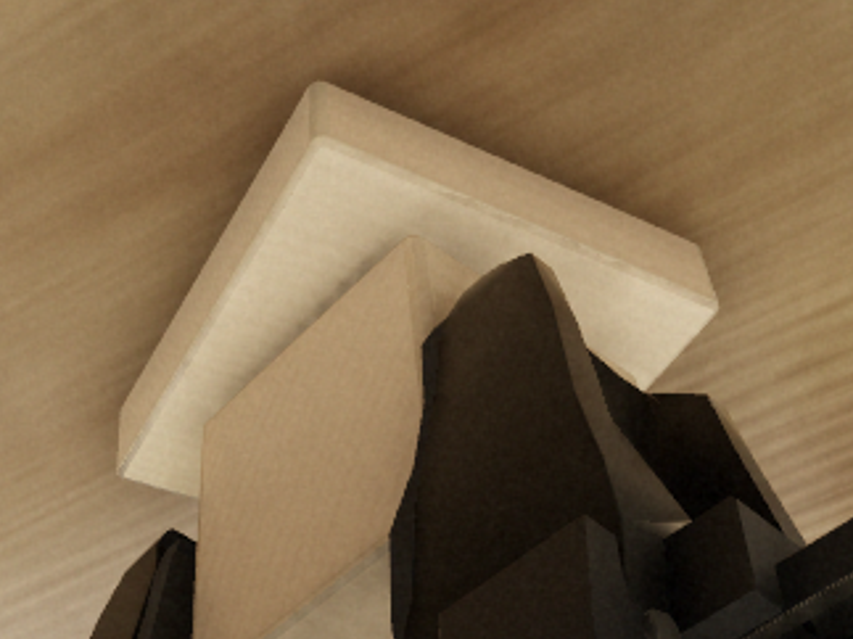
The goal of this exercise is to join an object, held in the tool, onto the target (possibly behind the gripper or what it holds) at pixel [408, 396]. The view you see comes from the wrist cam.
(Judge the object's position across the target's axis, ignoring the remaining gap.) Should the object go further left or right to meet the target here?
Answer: left

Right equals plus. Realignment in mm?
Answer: -0.9 mm

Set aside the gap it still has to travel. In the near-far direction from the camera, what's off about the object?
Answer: It's too near the camera.

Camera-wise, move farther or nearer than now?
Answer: Farther

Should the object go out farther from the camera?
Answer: Yes

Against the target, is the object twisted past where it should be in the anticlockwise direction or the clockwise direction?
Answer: clockwise

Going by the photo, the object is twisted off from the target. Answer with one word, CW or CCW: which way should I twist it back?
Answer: CCW
